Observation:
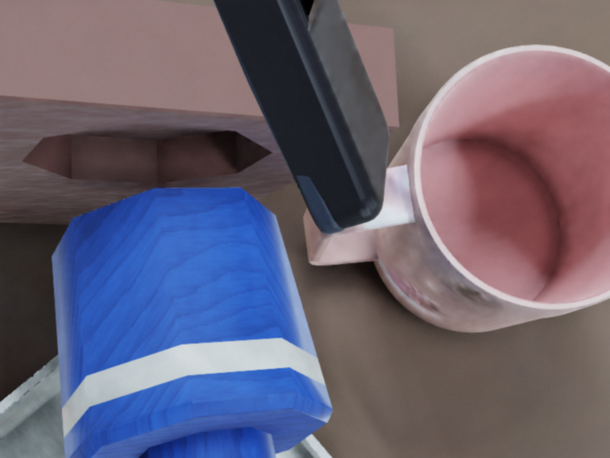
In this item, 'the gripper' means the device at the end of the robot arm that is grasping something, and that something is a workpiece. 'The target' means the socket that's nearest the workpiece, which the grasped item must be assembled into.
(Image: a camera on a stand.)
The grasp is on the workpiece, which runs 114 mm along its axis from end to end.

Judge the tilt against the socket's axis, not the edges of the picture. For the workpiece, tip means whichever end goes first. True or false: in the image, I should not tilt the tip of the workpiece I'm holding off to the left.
True
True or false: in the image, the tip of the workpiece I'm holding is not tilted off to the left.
False
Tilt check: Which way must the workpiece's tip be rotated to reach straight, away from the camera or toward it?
The tip must be rotated 13° toward the camera.
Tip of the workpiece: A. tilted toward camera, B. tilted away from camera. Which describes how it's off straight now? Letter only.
B
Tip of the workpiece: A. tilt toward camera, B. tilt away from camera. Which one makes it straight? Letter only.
A
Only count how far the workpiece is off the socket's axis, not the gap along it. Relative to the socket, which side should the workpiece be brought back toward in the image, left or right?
Left
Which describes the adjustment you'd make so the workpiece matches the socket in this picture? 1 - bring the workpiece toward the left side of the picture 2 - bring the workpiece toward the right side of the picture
1
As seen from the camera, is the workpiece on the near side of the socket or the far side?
far
